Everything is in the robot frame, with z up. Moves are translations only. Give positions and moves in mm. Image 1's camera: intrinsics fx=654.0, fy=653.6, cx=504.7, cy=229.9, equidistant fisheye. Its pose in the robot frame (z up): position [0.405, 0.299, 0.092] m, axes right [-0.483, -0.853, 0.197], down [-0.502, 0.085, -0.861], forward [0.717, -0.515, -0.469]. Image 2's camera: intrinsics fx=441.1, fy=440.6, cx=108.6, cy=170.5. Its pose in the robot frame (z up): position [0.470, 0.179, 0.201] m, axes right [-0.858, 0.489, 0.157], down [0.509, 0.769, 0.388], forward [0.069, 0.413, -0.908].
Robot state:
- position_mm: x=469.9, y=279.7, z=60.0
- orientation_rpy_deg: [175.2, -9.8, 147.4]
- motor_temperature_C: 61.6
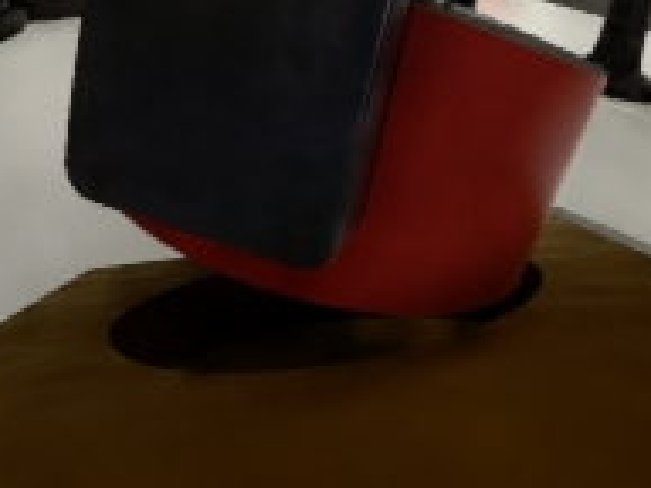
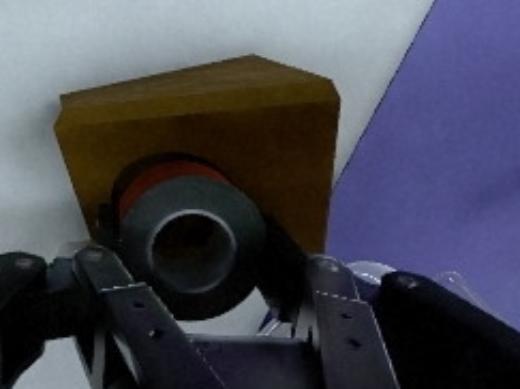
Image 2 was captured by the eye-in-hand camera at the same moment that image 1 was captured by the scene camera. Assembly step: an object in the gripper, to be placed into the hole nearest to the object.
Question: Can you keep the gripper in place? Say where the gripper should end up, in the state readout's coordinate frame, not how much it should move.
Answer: x=469.9, y=279.7, z=60.0
